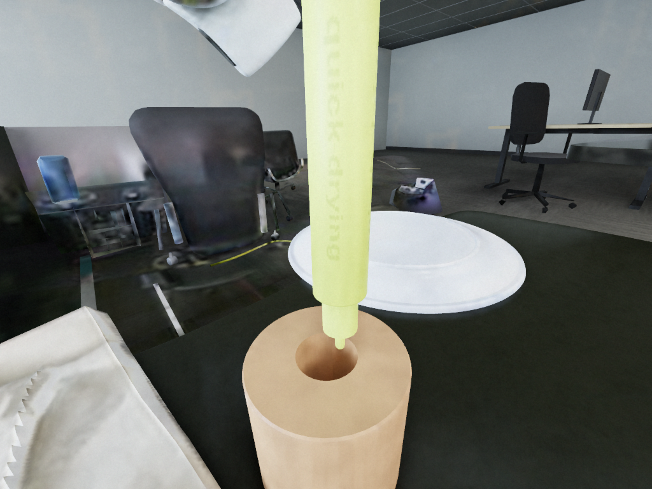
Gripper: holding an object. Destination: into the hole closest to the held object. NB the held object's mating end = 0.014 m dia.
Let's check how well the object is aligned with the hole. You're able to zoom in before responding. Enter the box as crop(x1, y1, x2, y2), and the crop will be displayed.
crop(200, 180, 480, 460)
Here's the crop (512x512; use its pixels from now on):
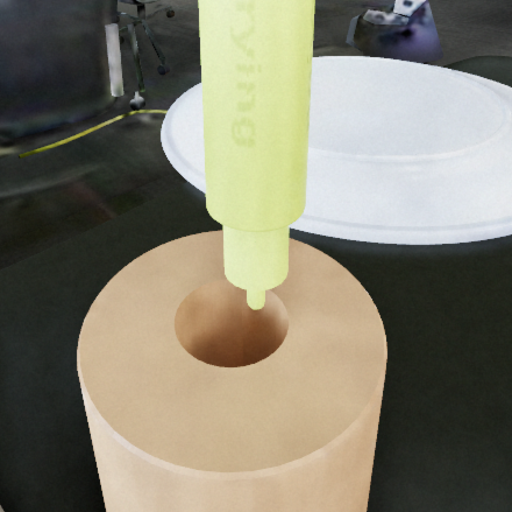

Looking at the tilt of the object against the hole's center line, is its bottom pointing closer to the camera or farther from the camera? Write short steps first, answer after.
Bottom at (256, 307)
30 mm back along its center line: (255, 127)
If it were straight, that would be at (255, 130)
The difference has a component of 3.4 px farther from the camera
At about 3.21 px/mm, that's 3.4 / 3.21 = 1.1 mm
Its tail end leans asin(1.1 / 30) = 2° that way, so its bottom points closer to the camera
Answer: Closer

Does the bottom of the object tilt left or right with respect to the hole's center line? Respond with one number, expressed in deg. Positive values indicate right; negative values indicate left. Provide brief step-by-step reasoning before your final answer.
Bottom at (256, 307)
30 mm back along its center line: (255, 127)
If it were straight, that would be at (255, 130)
The difference has a component of 0.8 px right
At about 7.62 px/mm, that's 0.8 / 7.62 = 0.1 mm
Its tail end leans asin(0.1 / 30) = 0° that way
Answer: 0

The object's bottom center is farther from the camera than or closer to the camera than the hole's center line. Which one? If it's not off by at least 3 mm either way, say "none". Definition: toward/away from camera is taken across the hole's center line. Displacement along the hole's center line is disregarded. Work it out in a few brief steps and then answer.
Bottom at (256, 307), hole at (231, 318)
Gap along the axis ≈ 1.6 mm
Pushed straight in, it lands at (256, 315)
Its miss has a component of 3.0 px farther from the camera
Scale that way ≈ 4.93 px/mm
Offset = 3.0 / 4.93 = 0.6 mm
Answer: none

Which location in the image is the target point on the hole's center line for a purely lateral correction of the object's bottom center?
(231, 310)
